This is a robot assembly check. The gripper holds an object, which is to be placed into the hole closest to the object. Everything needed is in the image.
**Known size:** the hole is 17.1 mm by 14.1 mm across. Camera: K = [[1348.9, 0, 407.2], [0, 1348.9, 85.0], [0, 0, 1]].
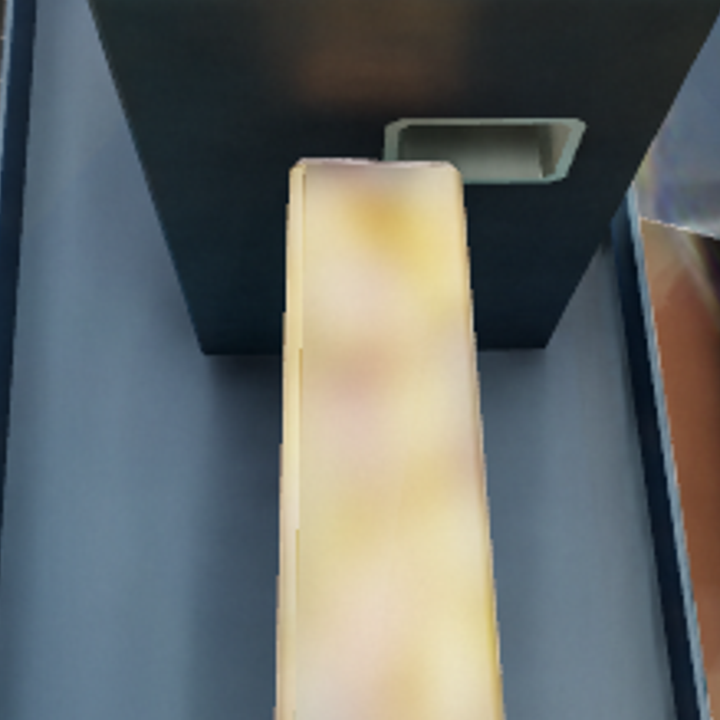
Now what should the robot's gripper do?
Swing the object's back end 7 deg to the far side, pivoting on its leading end. Twist it 3 deg counterclockwise, as seen from its back end. Move the object 10.8 mm right and 8.7 mm to the far side. Then push it straight in.

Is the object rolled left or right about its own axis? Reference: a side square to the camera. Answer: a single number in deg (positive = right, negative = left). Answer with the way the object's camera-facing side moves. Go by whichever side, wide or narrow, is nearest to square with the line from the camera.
5

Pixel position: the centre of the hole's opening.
(480, 152)

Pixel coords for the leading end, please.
(371, 188)

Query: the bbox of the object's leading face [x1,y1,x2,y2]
[287, 151, 462, 222]

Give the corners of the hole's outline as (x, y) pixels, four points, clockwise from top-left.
(399, 124), (573, 122), (552, 178), (394, 179)

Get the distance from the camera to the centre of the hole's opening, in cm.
13.9 cm

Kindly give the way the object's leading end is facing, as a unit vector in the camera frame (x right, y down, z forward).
[-0.03, -0.84, 0.54]

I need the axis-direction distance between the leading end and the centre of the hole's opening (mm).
7.0

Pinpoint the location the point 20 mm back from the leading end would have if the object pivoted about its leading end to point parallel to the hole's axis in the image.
(376, 400)

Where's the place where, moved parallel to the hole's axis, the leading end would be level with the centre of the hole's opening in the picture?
(370, 121)

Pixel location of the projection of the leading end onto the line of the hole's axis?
(483, 216)
